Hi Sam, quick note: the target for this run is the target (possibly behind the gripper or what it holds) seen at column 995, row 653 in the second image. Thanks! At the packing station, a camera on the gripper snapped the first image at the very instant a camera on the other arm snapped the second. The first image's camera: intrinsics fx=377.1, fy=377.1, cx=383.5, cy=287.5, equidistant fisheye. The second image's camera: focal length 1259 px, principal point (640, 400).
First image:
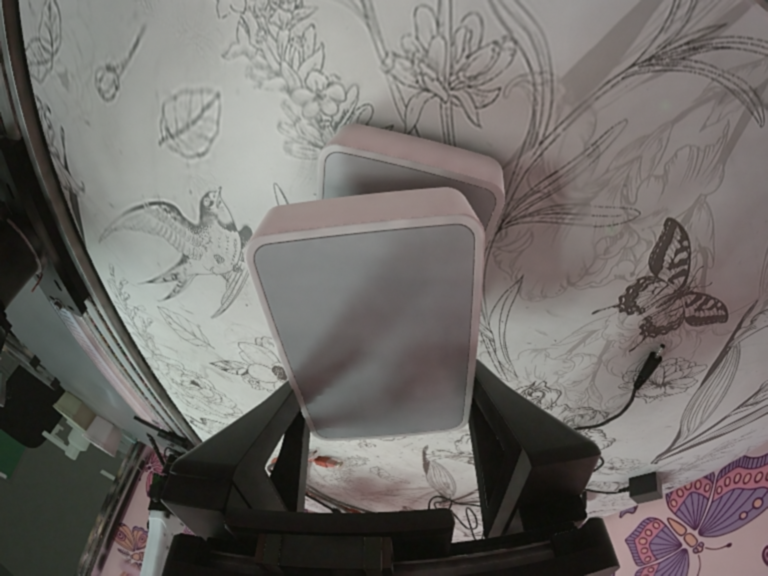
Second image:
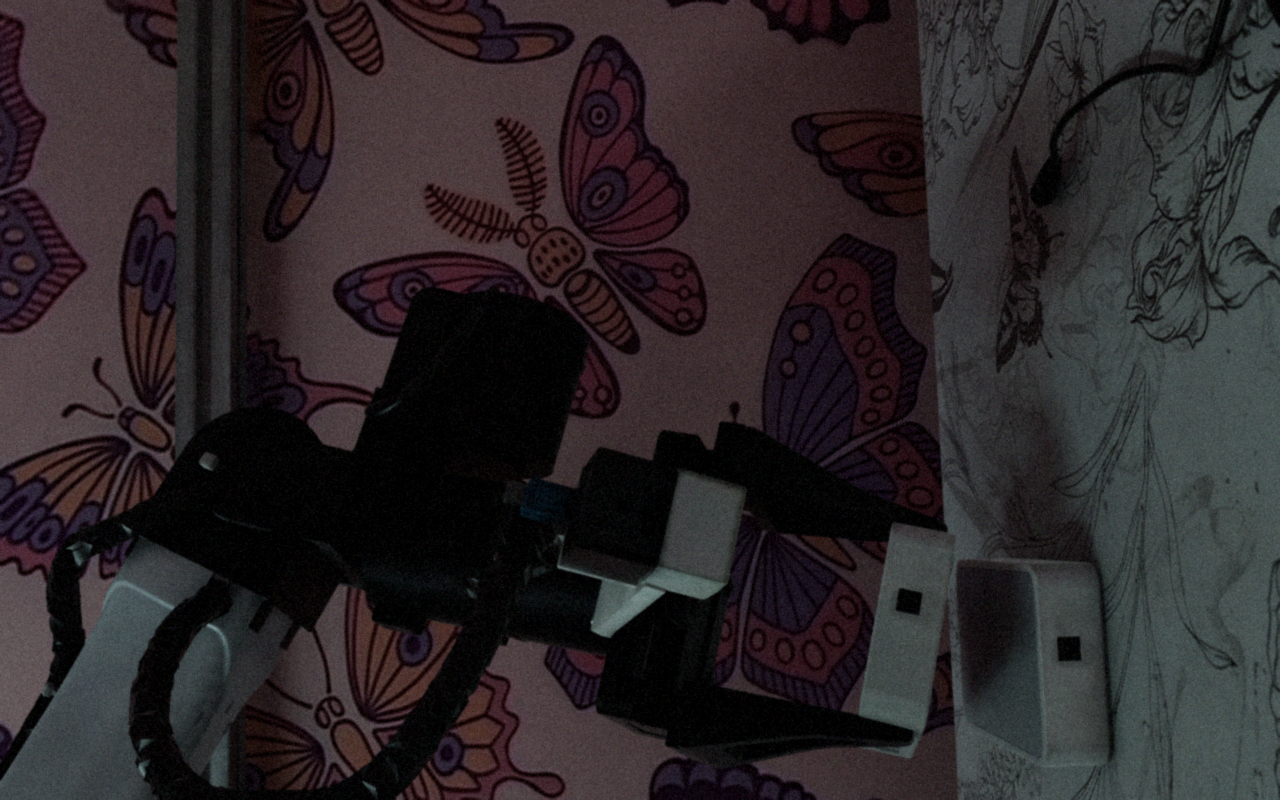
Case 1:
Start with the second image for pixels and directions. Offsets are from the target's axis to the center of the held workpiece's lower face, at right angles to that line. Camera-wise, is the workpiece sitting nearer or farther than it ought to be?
nearer

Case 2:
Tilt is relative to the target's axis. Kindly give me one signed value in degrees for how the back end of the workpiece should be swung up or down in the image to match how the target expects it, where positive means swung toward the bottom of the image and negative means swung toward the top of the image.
+13.6°

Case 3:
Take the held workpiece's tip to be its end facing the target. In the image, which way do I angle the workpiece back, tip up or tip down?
Tip up

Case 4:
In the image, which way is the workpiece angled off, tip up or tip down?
Tip down

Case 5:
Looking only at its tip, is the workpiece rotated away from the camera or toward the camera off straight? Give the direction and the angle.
Toward the camera, 11.9°
